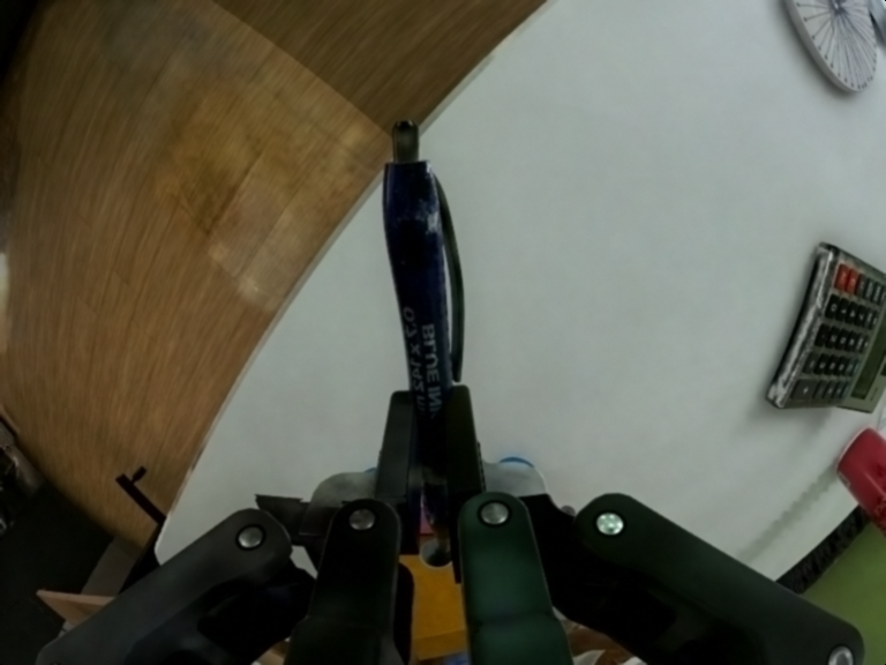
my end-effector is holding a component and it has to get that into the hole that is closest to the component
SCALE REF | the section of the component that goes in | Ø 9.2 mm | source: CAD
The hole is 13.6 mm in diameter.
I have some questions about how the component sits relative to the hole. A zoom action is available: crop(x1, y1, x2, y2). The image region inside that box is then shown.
crop(400, 480, 520, 600)
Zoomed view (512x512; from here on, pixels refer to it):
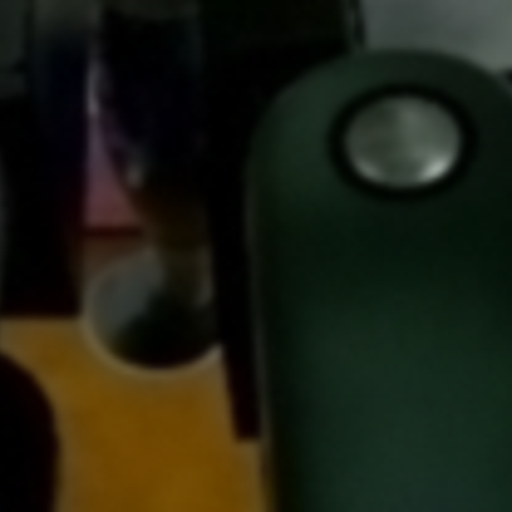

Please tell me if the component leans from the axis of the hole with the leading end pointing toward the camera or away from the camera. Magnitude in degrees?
4 deg away

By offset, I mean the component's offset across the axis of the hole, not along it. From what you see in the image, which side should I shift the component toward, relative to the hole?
The left

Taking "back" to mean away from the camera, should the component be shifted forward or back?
back

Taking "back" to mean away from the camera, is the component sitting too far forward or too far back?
too far forward

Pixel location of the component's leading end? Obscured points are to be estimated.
(194, 296)

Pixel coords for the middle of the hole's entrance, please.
(161, 310)

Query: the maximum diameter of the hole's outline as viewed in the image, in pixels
144

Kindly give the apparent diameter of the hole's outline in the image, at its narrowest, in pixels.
114

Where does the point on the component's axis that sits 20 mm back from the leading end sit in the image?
(183, 189)

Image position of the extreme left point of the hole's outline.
(89, 317)

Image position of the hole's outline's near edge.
(167, 369)

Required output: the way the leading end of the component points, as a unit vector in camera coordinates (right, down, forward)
[0.05, 0.87, 0.49]

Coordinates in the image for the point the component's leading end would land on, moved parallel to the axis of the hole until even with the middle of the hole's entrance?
(196, 321)
